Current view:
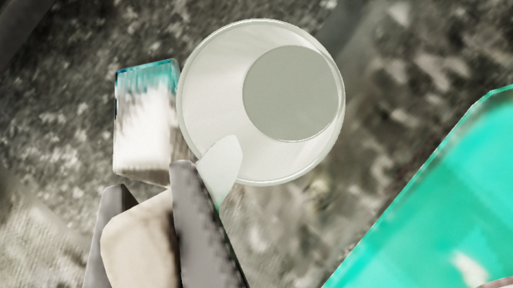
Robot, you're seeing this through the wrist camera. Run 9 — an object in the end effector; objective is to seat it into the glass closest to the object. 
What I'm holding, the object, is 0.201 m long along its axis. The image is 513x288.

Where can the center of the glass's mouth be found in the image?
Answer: (258, 102)

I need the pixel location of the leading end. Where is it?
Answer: (238, 145)

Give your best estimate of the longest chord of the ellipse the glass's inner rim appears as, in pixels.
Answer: 158

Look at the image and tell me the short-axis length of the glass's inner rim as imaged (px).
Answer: 155

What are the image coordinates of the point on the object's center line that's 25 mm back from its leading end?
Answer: (233, 149)

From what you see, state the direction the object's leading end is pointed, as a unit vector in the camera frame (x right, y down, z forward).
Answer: [0.13, 0.01, 0.99]

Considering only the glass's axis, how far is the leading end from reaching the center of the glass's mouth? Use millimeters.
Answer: Can't tell exactly from nearly end-on: about 0 to 11 mm. A look from the side would settle it.

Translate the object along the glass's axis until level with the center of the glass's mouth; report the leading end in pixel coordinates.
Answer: (239, 145)

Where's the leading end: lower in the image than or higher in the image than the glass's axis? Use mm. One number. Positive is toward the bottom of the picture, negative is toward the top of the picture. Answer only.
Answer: 17

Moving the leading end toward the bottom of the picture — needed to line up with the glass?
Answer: no

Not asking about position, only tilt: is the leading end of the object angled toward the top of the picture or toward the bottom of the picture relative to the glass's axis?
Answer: down

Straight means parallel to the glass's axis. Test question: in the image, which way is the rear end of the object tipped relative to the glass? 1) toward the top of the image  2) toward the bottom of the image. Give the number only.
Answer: 1
